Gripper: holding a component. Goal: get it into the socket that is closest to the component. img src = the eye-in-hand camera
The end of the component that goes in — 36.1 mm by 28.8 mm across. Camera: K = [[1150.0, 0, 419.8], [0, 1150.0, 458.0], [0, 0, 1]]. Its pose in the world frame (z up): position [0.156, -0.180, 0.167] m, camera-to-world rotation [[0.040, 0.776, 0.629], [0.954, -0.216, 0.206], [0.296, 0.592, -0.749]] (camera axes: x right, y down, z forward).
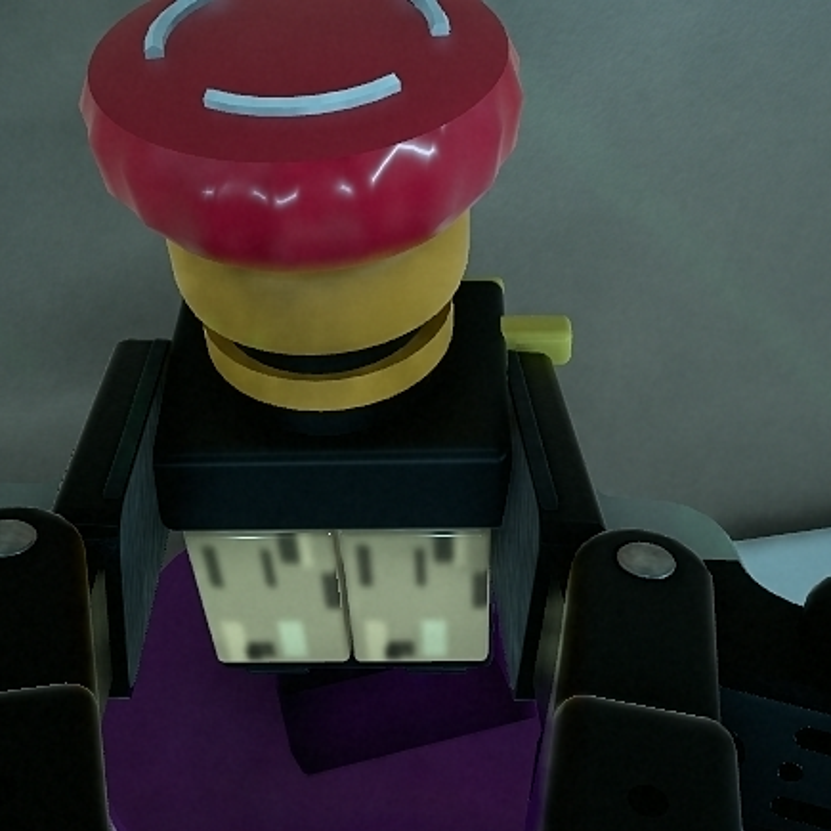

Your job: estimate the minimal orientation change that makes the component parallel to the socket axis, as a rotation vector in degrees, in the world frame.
[0, -7, -2]
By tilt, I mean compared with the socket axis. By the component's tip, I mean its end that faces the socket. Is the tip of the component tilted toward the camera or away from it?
away
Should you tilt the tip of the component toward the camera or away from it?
toward
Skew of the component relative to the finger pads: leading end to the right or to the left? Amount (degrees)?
7° right
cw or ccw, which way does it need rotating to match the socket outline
ccw
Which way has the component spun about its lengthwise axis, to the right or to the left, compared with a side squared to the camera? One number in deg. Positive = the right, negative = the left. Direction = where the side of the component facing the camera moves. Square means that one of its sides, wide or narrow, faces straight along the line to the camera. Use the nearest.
-8
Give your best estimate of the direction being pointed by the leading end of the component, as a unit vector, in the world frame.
[0.99, 0.03, -0.12]
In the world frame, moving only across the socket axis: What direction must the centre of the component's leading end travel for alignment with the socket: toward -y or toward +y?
+y
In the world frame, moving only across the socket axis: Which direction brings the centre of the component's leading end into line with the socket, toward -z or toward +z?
+z
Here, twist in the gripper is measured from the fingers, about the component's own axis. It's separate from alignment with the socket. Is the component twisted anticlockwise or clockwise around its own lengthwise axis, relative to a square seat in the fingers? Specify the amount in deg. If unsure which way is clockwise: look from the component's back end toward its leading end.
3° clockwise
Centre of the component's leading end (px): [361, 606]
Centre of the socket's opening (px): [402, 663]
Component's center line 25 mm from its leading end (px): [348, 485]
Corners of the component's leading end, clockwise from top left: [245, 543], [486, 541], [490, 676], [224, 677]
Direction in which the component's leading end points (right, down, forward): [0.03, 0.69, 0.72]
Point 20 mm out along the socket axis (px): [395, 566]
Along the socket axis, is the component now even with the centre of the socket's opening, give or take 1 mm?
No
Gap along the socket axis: 12.9 mm
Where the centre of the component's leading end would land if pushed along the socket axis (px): [367, 667]
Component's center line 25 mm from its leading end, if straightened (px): [347, 468]
